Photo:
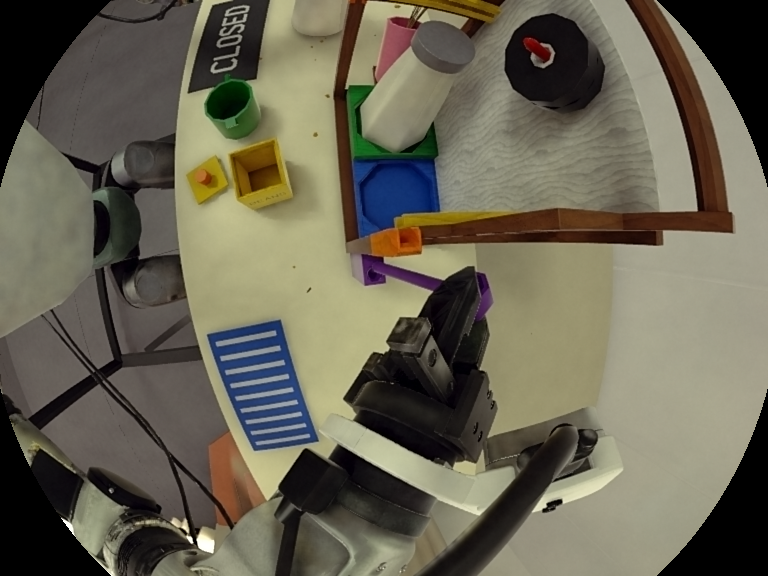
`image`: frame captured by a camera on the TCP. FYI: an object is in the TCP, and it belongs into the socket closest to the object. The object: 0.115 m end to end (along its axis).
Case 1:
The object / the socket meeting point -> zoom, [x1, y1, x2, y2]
[340, 210, 440, 310]
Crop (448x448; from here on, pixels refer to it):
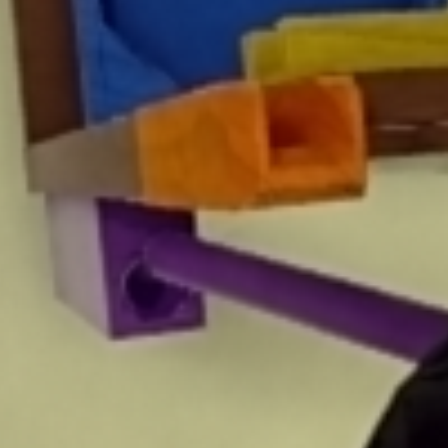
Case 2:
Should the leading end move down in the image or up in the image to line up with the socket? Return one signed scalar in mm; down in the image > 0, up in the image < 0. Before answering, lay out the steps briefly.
Leading end at (158, 251), socket at (154, 285)
Gap along the axis ≈ 3.5 mm
Pushed straight in, it lands at (155, 250)
Its miss has a component of 35.5 px up in the image
Scale that way ≈ 5.05 px/mm
Offset = 35.5 / 5.05 = 7.0 mm
Final answer: 7.0
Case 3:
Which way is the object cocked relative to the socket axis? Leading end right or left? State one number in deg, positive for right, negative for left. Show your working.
Leading end at (158, 251)
50 mm back along its center line: (322, 302)
If it were straight, that would be at (223, 268)
The difference has a component of 106.3 px right
At about 6.05 px/mm, that's 106.3 / 6.05 = 17.6 mm
Its rear end leans asin(17.6 / 50) = 21° that way, so its leading end points left
Final answer: -21
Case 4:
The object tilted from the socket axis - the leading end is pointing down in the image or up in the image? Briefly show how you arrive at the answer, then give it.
Leading end at (158, 251)
50 mm back along its center line: (322, 302)
If it were straight, that would be at (223, 268)
The difference has a component of 37.1 px down in the image
At about 6.3 px/mm, that's 37.1 / 6.3 = 5.9 mm
Its rear end leans asin(5.9 / 50) = 7° that way, so its leading end points up in the image
Final answer: Up
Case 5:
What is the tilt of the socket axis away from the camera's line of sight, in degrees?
12°
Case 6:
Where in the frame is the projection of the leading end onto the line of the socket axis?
(157, 287)
